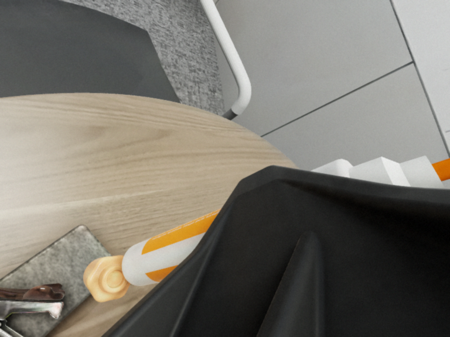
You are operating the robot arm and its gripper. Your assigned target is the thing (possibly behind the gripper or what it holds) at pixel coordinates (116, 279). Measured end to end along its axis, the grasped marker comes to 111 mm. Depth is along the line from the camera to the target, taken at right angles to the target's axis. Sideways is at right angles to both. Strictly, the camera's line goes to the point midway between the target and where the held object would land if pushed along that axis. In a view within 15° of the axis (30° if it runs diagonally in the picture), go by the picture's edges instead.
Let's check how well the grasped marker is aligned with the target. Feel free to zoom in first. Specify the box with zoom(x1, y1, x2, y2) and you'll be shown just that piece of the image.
zoom(70, 200, 200, 330)
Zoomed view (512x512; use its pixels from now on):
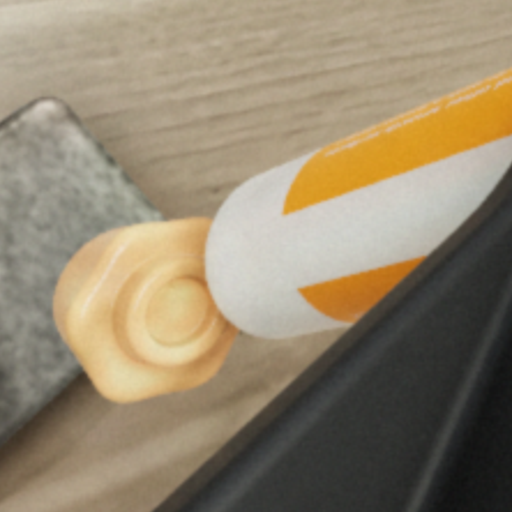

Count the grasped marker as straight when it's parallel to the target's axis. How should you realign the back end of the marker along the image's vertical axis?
Tilt it down

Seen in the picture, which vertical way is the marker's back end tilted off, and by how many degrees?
Up, 11.8°

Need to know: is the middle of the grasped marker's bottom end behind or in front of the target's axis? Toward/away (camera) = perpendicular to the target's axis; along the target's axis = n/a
behind

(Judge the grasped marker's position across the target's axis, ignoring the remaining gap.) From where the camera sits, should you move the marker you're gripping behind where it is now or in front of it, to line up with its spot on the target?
In front

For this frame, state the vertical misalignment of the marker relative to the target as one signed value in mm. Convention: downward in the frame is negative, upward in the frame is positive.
+8 mm

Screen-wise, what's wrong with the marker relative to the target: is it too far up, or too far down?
It's too far up on the screen.

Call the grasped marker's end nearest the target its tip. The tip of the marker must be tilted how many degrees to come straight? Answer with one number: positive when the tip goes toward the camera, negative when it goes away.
-5.3°

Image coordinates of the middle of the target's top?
x=182, y=311

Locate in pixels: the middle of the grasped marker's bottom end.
x=281, y=251

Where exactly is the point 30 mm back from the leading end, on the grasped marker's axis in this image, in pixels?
x=443, y=201

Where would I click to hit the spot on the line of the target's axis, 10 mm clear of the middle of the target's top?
x=209, y=321

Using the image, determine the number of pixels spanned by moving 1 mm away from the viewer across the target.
9.5

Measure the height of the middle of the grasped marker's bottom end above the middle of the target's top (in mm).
3 mm

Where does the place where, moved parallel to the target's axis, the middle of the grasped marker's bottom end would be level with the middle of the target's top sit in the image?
x=271, y=250
